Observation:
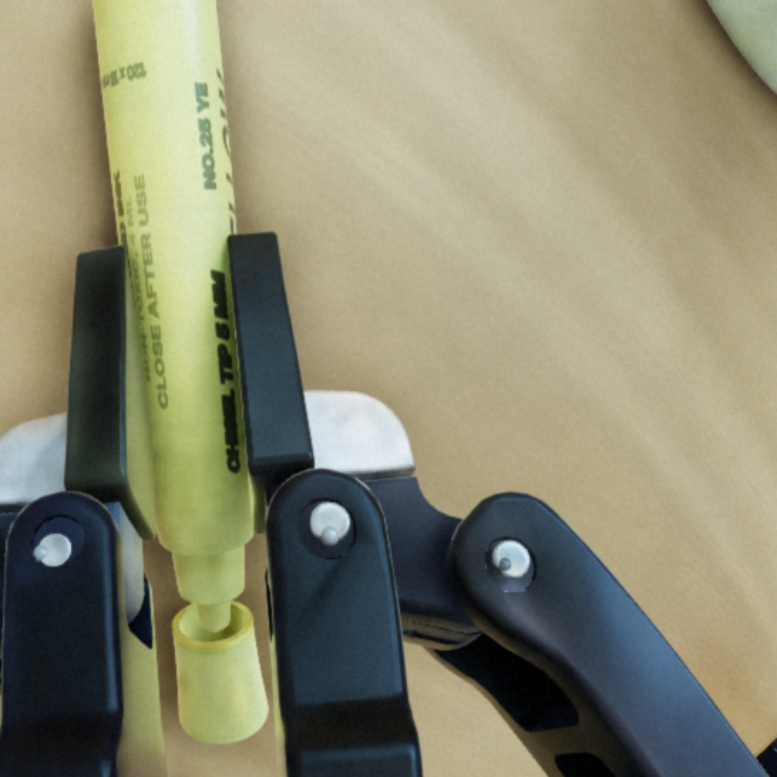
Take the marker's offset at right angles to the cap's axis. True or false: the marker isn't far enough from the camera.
True

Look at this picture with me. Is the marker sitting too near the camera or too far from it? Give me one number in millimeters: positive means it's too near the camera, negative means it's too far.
+6.9 mm

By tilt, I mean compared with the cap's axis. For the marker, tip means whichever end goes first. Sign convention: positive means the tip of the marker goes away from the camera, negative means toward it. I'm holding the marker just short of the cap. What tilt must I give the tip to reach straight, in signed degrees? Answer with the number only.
4

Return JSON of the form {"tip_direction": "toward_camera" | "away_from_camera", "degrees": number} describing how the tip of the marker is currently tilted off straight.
{"tip_direction": "toward_camera", "degrees": 4}

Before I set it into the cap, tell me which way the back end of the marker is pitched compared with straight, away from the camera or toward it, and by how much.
Away from the camera by 4°
